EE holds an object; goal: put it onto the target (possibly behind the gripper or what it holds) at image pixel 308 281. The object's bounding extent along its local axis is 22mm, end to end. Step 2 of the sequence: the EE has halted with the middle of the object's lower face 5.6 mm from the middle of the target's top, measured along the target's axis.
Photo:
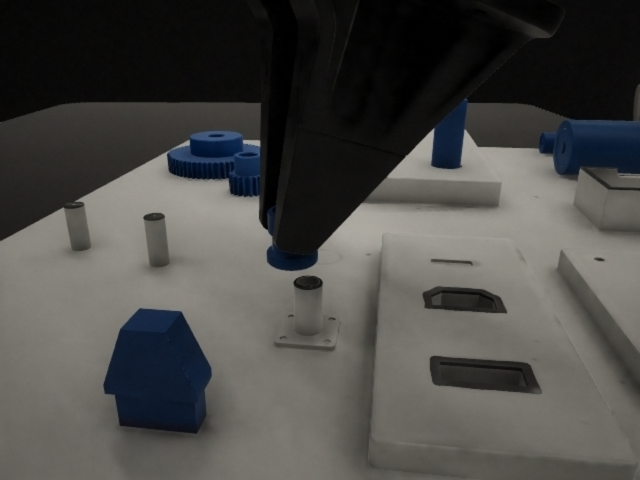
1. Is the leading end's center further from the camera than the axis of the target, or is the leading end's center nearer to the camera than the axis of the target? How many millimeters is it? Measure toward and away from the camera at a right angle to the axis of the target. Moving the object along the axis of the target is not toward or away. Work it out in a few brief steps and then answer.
Leading end at (292, 260), target at (308, 281)
Gap along the axis ≈ 5.6 mm
Pushed straight on, it lands at (292, 278)
Its miss has a component of 3.1 px further from the camera
Scale that way ≈ 1.54 px/mm
Offset = 3.1 / 1.54 = 2.0 mm
So: Further, 2.0 mm
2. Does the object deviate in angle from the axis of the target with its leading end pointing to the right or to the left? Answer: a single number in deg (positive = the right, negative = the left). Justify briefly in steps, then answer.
Leading end at (292, 260)
10 mm back along its center line: (291, 227)
If it were straight, that would be at (291, 227)
The difference has a component of 0.1 px to the right
At about 3.62 px/mm, that's 0.1 / 3.62 = 0.0 mm
Its tail end leans asin(0.0 / 10) = 0° that way
So: 0
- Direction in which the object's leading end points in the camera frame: [-0.01, 0.93, 0.37]
